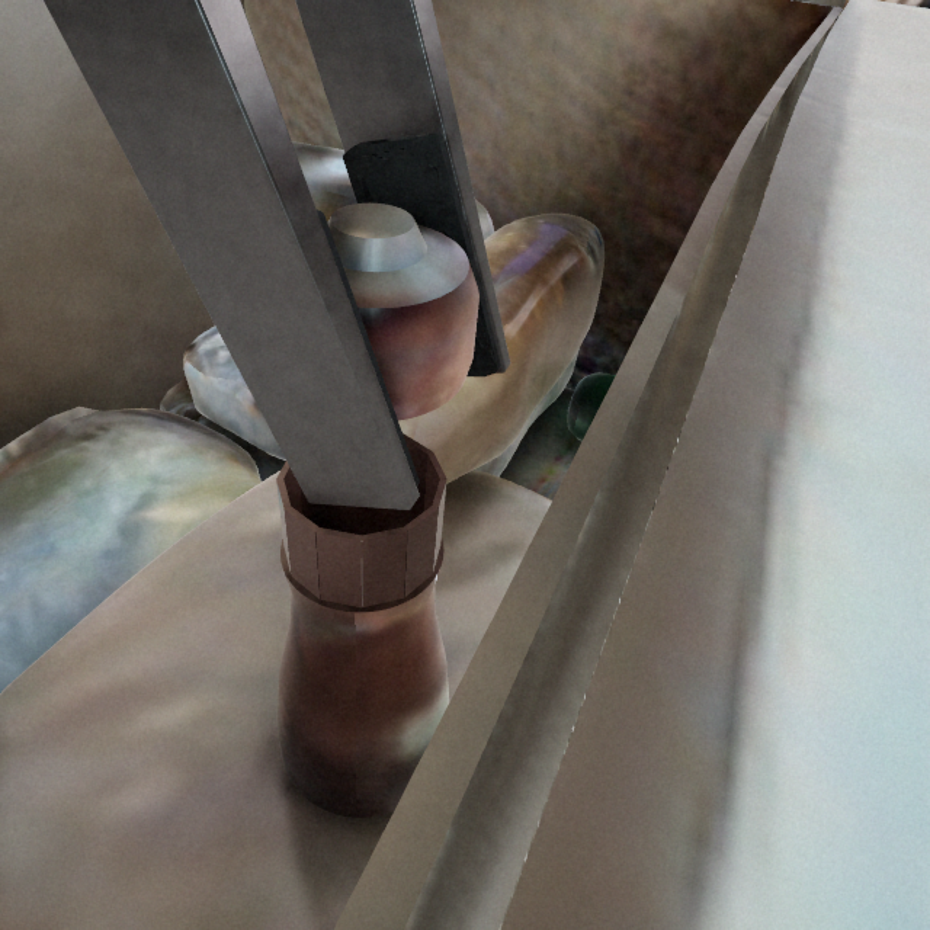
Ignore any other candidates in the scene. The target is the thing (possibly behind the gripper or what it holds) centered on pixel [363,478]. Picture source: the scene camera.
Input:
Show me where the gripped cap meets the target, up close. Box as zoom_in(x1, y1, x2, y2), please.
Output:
zoom_in(100, 100, 630, 630)
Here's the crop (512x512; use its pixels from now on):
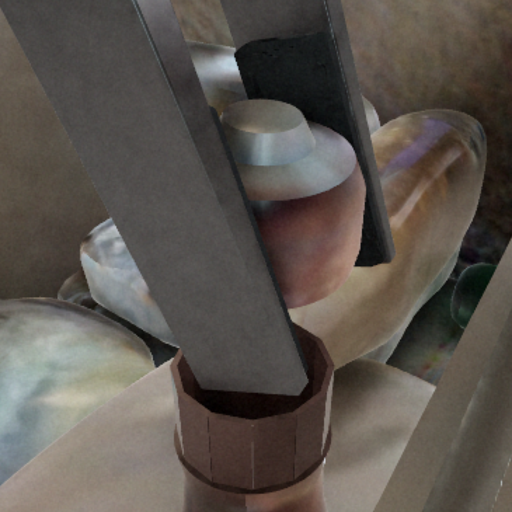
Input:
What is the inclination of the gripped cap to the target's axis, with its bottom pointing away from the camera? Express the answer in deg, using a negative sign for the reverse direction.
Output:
1
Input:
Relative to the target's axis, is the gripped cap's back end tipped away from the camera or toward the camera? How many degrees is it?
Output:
Toward, 1°
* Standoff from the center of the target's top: 19 mm
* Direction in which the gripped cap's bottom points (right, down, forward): [-0.08, 0.74, 0.67]
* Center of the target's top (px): (254, 365)
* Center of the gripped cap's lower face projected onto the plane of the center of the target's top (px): (263, 322)
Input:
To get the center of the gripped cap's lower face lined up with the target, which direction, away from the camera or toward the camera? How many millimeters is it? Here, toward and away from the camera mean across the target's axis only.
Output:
Toward, 14 mm
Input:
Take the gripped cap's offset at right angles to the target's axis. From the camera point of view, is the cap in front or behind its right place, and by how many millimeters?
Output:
Behind, 14 mm
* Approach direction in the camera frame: [-0.09, 0.75, 0.65]
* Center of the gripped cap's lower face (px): (264, 254)
